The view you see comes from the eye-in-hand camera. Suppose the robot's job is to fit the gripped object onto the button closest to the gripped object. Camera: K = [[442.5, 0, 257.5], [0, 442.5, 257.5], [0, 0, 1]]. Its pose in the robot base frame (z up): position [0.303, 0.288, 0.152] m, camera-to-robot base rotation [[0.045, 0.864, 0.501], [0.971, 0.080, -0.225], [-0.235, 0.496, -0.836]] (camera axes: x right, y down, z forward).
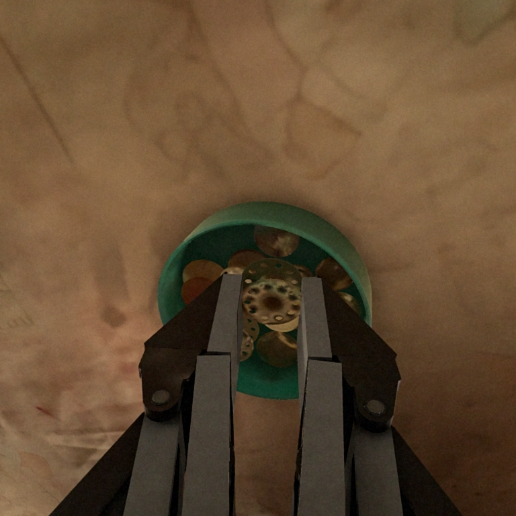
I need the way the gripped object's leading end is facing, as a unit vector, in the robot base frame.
[-0.16, -0.18, -0.97]

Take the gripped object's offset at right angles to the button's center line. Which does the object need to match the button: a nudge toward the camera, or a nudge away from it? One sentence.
It needs a nudge toward the camera.

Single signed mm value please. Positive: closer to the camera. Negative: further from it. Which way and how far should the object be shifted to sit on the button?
2.6

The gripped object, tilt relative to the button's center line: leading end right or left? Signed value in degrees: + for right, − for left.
-13

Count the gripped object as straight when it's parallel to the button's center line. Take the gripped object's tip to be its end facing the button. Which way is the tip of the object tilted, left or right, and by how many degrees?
Left, 13 degrees

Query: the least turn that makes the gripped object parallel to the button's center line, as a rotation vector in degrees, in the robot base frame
[10, -9, 0]

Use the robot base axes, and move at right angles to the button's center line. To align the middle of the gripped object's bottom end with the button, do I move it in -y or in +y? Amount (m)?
0.0032 m -y

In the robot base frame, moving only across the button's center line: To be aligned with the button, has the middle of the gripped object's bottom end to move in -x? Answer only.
Yes

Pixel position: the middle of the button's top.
[275, 238]

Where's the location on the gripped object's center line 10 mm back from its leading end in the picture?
[270, 301]

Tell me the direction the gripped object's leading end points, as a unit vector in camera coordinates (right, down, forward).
[0.05, -0.63, 0.77]

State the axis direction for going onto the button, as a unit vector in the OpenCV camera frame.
[0.23, -0.50, 0.84]

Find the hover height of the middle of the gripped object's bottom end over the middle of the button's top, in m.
0.0234

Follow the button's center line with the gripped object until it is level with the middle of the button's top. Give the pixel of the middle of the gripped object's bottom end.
[284, 247]

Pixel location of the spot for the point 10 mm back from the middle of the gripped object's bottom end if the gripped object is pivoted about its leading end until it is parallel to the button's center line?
[264, 297]
